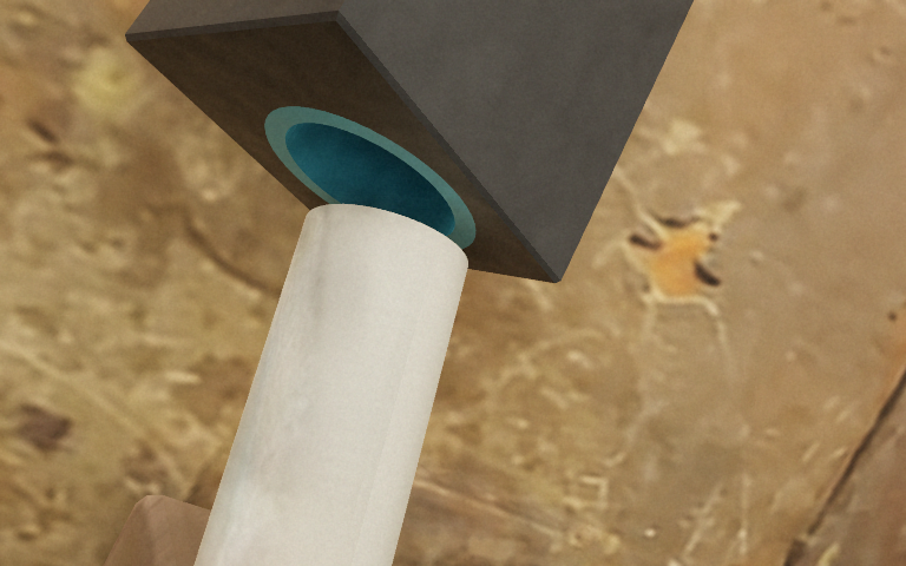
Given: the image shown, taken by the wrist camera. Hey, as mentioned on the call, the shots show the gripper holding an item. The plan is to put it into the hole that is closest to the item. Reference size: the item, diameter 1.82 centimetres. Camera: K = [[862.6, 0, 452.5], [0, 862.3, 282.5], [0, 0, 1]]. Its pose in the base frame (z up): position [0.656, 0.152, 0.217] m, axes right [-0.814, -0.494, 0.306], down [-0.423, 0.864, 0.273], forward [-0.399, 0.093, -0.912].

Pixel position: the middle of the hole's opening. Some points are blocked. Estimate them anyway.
[370, 184]
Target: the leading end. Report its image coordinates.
[387, 241]
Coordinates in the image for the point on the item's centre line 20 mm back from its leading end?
[336, 420]
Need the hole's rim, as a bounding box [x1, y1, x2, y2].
[285, 122, 454, 238]
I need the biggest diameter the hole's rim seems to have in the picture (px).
193
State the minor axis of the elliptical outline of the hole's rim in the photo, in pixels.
69
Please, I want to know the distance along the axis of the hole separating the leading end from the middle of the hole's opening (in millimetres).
4.9
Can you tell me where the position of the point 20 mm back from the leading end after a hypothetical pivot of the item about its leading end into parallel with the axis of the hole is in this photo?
[296, 405]
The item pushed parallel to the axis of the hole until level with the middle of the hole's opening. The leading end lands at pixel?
[408, 204]
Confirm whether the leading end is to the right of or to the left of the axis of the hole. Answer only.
right
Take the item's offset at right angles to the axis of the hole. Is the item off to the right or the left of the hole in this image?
The right
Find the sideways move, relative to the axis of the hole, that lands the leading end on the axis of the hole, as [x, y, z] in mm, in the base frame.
[4.4, 0.2, -1.9]
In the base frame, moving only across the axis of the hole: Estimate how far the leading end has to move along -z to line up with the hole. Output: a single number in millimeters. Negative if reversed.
1.9
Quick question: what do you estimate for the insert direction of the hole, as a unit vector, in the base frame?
[-0.13, -0.92, -0.38]
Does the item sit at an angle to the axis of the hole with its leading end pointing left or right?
left
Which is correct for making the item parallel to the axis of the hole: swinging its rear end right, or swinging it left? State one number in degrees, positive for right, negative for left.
-12
